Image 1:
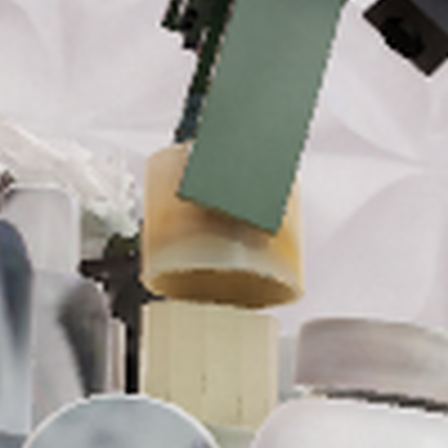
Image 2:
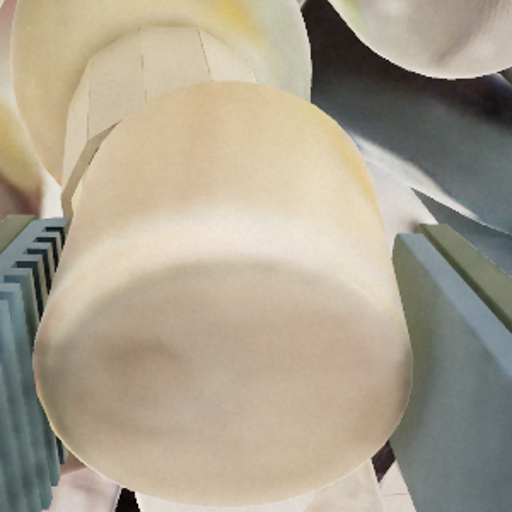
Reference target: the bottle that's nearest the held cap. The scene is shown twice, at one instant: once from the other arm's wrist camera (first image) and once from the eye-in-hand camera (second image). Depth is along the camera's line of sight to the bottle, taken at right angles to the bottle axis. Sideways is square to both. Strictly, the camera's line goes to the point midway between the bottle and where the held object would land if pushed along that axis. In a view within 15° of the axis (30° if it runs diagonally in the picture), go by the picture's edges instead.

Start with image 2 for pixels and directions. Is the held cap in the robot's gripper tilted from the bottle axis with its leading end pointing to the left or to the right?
Right

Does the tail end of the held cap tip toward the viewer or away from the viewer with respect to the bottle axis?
Toward

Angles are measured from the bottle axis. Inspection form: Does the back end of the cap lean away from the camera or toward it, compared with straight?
The back end leans 2° toward the camera.
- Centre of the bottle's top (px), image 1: (210, 312)
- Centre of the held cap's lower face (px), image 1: (223, 289)
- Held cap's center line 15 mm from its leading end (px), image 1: (222, 231)
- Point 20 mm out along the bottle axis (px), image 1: (212, 233)
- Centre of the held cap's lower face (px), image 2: (230, 232)
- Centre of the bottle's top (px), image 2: (184, 223)
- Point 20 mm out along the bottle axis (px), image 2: (197, 312)
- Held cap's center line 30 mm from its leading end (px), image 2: (229, 389)
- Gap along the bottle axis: 5 mm
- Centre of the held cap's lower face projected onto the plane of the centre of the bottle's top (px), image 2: (225, 211)
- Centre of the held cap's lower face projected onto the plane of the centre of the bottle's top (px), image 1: (222, 310)
